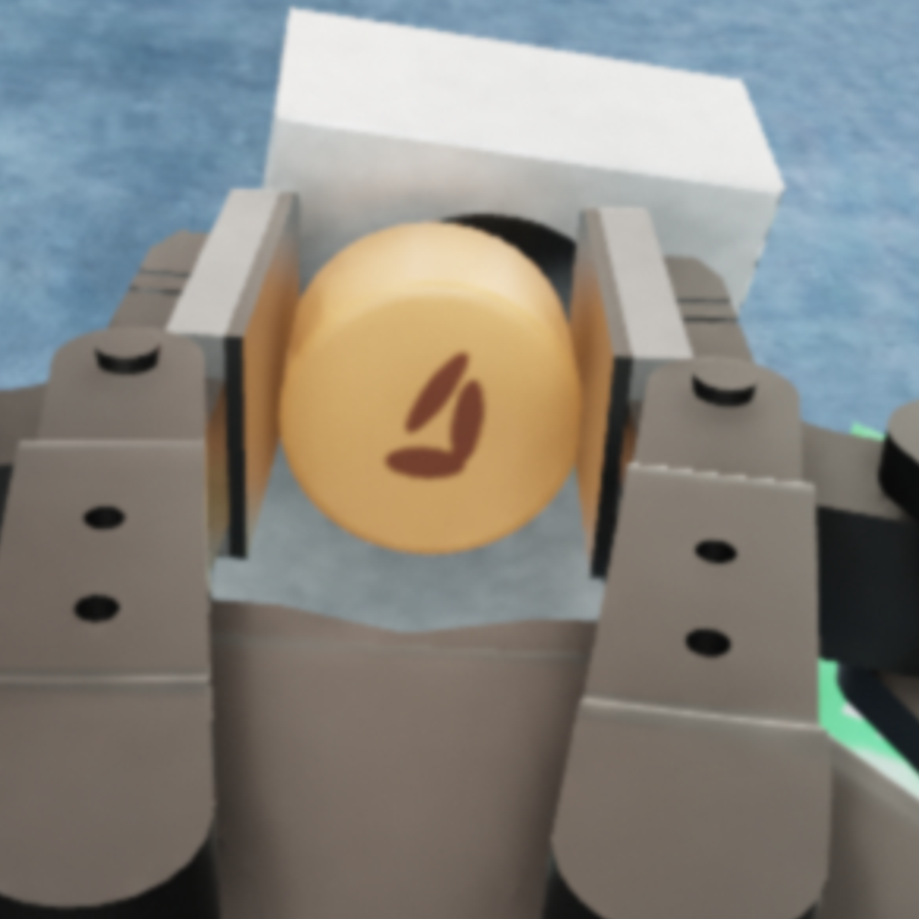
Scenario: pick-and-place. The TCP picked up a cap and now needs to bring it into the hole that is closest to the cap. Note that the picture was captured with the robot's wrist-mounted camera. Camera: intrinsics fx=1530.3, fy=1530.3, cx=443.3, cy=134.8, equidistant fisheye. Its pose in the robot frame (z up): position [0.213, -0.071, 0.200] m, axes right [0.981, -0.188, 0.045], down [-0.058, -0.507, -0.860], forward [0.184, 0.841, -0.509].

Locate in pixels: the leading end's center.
[429, 355]
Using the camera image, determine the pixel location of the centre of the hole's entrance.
[478, 332]
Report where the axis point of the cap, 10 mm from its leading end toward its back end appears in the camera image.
[430, 394]
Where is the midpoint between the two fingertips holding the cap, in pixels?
[434, 310]
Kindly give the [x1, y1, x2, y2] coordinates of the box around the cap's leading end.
[288, 221, 570, 479]
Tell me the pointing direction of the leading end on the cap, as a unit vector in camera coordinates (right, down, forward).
[-0.02, -0.26, 0.97]
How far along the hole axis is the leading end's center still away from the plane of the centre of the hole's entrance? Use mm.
6.4 mm
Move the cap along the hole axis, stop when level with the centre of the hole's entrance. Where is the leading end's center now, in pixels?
[428, 319]
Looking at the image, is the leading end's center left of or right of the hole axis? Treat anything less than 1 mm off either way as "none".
left
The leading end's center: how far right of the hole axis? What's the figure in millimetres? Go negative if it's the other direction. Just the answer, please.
-5.5
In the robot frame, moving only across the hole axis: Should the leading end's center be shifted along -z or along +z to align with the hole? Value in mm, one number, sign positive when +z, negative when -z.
-1.7
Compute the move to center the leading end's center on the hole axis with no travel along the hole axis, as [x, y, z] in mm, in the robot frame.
[5.6, -0.9, -1.7]
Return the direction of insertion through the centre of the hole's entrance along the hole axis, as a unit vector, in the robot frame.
[0.16, 0.99, 0.00]
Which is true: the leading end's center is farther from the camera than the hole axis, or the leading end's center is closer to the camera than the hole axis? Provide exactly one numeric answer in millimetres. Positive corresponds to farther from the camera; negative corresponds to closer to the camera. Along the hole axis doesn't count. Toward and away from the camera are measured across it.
-2.2
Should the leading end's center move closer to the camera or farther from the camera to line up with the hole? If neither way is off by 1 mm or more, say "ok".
farther
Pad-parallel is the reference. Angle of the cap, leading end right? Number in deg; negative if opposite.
-3
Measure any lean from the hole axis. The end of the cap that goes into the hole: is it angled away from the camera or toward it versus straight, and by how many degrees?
Away from the camera, 16°
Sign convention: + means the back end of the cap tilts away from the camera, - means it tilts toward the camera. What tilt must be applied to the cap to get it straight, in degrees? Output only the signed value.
+16
